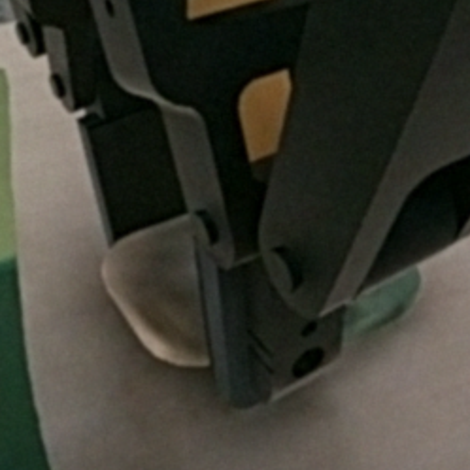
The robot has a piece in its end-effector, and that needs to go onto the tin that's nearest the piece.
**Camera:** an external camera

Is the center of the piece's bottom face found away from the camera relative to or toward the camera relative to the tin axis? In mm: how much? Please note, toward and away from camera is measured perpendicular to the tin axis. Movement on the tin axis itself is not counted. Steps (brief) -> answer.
Lower end at (242, 271), tin at (293, 272)
Gap along the axis ≈ 5.4 mm
Pushed straight on, it lands at (242, 291)
Its miss has a component of 21.1 px toward the camera
Scale that way ≈ 3.02 px/mm
Offset = 21.1 / 3.02 = 7.0 mm
Answer: toward, 7.0 mm
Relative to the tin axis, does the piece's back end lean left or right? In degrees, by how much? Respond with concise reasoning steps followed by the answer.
Lower end at (242, 271)
10 mm back along its center line: (242, 232)
If it were straight, that would be at (242, 231)
The difference has a component of 0.4 px right
At about 5.14 px/mm, that's 0.4 / 5.14 = 0.1 mm
Its back end leans asin(0.1 / 10) = 1° that way, so its lower end points left
Answer: right, 1 degree
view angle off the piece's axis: 50 degrees
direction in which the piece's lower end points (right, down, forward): [0.04, 0.70, 0.71]
